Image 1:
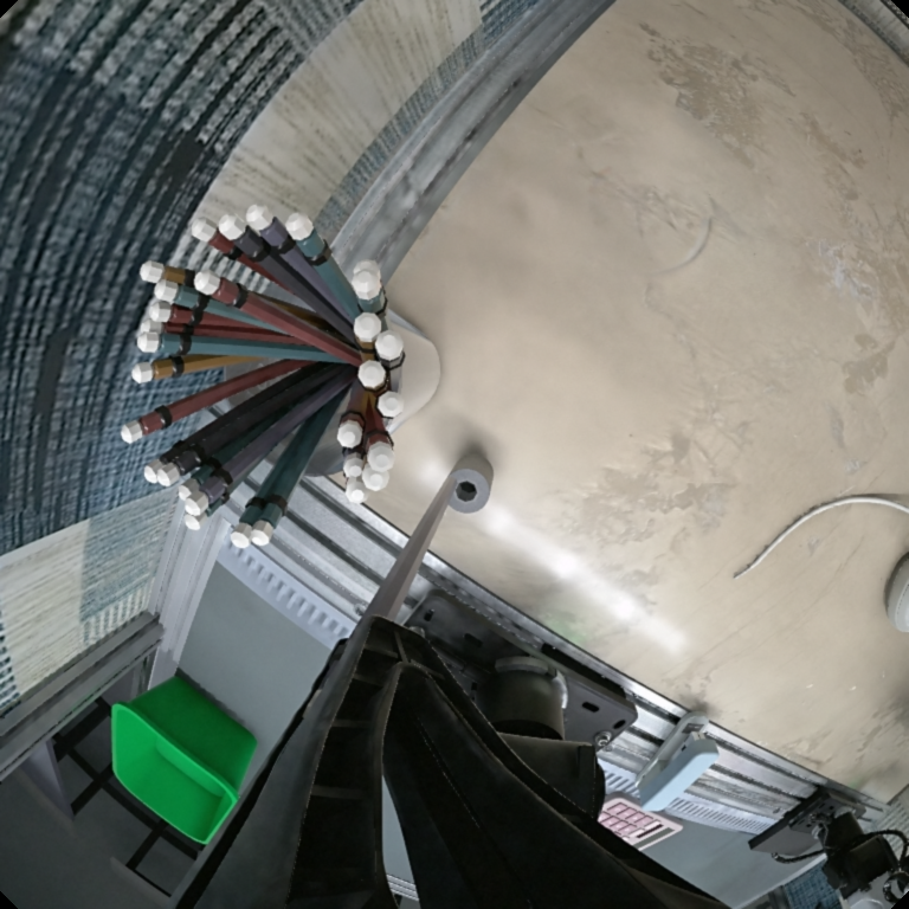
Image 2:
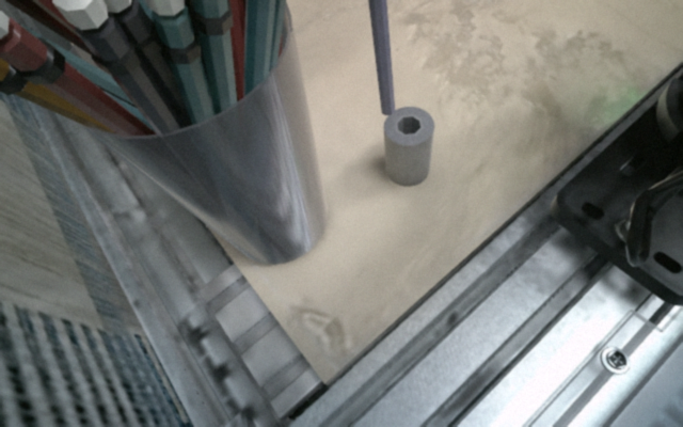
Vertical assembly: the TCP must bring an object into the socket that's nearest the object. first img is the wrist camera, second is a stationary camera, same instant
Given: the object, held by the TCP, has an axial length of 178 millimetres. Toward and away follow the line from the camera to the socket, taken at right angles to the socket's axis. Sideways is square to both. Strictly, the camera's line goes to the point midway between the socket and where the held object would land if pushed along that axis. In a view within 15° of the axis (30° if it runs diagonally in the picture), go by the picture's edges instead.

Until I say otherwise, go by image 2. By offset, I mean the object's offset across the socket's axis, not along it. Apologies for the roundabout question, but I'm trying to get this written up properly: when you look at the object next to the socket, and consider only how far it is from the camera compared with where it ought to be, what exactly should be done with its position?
Move it farther from the camera
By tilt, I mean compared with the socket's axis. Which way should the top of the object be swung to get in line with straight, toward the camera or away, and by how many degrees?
Toward the camera, 3°
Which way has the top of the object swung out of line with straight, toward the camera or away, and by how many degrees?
Away from the camera, 3°
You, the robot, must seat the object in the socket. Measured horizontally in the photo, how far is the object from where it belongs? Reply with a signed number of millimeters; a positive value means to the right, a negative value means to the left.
-10 mm
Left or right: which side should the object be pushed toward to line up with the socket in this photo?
right
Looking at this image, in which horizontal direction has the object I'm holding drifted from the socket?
To the left.
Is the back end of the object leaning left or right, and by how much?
Left, 3°
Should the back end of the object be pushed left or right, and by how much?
Right, 3°
